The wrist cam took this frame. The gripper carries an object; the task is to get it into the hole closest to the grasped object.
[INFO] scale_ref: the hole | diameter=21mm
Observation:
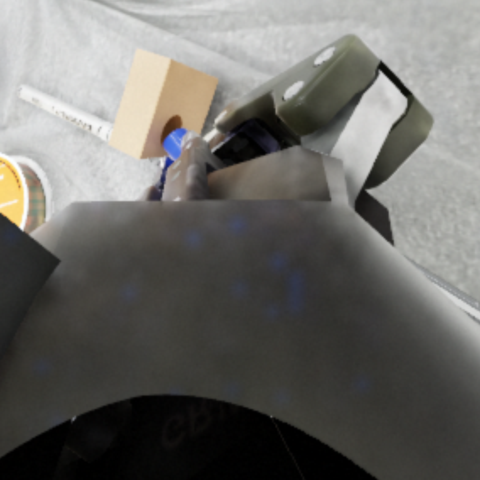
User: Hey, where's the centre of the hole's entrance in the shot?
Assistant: x=171, y=132
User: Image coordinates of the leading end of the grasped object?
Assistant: x=175, y=138
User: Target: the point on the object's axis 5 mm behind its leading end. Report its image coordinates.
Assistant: x=180, y=144
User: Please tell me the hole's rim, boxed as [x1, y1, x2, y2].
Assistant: [160, 115, 181, 148]
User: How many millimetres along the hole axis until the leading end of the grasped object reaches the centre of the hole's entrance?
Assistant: 5.5 mm
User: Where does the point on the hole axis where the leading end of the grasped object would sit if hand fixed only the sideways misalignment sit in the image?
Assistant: x=179, y=135
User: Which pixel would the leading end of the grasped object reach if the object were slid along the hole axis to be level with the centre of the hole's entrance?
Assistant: x=167, y=135
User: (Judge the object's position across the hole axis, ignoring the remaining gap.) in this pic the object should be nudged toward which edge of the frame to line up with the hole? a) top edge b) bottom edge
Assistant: a
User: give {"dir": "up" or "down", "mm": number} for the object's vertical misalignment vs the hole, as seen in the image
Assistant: {"dir": "down", "mm": 2.7}
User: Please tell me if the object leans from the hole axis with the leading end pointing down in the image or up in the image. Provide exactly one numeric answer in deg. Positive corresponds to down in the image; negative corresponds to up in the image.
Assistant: -23
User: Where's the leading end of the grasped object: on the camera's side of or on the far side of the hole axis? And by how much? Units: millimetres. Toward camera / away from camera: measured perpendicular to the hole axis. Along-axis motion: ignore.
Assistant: Camera's side, 2.7 mm
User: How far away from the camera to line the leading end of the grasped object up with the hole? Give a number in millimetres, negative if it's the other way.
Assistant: 2.7
